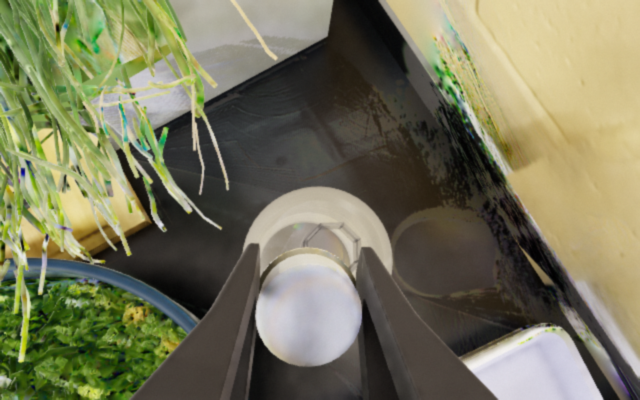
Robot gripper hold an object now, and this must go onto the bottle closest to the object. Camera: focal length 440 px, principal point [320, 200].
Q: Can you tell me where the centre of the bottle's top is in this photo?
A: [333, 250]

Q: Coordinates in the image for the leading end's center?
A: [307, 298]

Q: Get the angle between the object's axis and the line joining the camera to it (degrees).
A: 15

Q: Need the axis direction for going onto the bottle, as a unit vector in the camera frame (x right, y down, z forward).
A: [-0.07, 0.18, 0.98]

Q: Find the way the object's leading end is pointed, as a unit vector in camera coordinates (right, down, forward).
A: [-0.06, -0.04, 1.00]

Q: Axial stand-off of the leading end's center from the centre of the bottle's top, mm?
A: Unclear from nearly end-on: roughly 38 to 57 mm. A side view would settle it.

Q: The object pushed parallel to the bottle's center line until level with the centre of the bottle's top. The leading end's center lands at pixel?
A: [302, 294]

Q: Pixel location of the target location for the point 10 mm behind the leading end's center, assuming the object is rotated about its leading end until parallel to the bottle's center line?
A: [308, 300]

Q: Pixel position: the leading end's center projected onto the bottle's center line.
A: [346, 242]

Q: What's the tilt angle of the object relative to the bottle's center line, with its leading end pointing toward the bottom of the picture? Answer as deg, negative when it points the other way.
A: -12

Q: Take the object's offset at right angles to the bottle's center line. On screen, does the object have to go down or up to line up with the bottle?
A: Up

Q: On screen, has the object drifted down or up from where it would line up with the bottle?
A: Down

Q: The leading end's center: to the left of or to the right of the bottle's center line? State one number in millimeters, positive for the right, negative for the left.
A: -13

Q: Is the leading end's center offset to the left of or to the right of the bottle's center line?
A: left
